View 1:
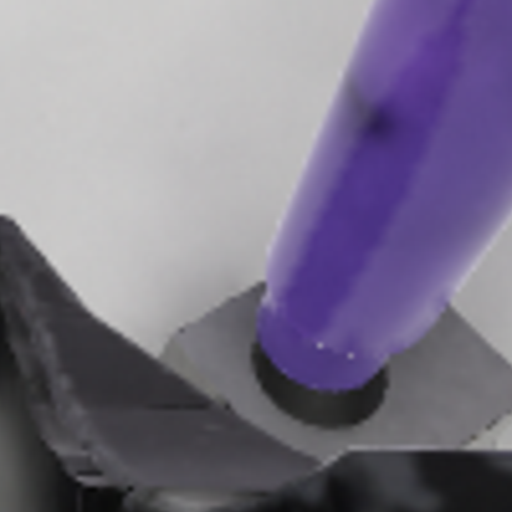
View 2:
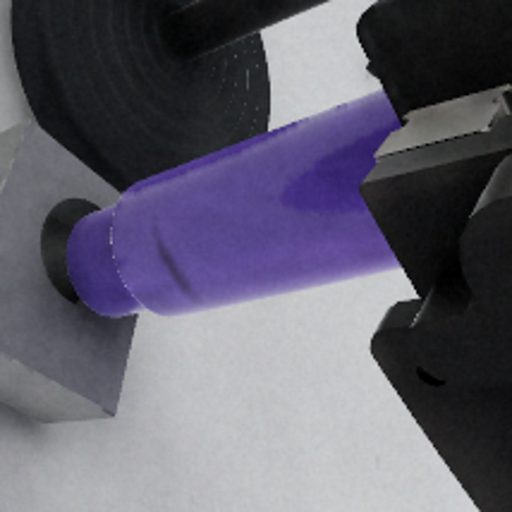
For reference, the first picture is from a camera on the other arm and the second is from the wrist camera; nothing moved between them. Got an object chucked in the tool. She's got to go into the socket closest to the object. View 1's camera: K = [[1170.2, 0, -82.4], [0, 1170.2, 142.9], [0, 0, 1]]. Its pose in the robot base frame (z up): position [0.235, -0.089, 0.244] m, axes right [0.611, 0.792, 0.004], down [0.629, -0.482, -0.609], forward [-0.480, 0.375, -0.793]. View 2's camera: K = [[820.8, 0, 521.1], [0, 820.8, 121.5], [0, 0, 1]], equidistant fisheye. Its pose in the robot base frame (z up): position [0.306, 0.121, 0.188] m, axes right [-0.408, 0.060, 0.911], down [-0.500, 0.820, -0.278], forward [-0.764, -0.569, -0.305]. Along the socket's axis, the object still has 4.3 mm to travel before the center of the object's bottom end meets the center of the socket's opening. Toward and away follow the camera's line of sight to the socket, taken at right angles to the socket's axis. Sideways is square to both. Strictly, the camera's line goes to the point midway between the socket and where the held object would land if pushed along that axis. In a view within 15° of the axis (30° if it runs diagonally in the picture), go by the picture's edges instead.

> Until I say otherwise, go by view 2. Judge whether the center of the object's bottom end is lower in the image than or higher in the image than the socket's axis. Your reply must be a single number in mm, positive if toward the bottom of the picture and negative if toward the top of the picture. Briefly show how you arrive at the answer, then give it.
Leading end at (104, 265), socket at (84, 252)
Gap along the axis ≈ 4.3 mm
Pushed straight in, it lands at (93, 268)
Its miss has a component of 17.9 px toward the bottom of the picture
Scale that way ≈ 4.19 px/mm
Offset = 17.9 / 4.19 = 4.3 mm
Answer: 4.3
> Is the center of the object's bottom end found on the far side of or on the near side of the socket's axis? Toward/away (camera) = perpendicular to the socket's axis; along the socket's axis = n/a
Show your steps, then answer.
View 2: leading end at (104, 265), socket at (84, 252)
View 1: leading end at (319, 335), socket at (318, 365)
Let g be the gap along the axis, d the offset away from view 2's camera, and s the offset downward in view 2
s ≈ 4.3 mm
In view 2 it looks 3.9 mm out along the axis: 0.65 g + 0.76 d - 0.01 s = 3.9
In view 1 it looks -2.9 mm across the axis (right is positive): -0.93 d - 0.36 s = -2.9
Solving: g = 4.4 mm, d = 1.5 mm
Answer: Far side
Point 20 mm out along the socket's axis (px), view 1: (348, 316)
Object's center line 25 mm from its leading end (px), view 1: (355, 270)
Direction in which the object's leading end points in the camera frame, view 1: [0.00, 0.61, 0.80]
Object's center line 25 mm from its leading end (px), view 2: (175, 244)
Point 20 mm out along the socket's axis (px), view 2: (137, 236)
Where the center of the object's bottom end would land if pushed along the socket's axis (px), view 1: (313, 345)
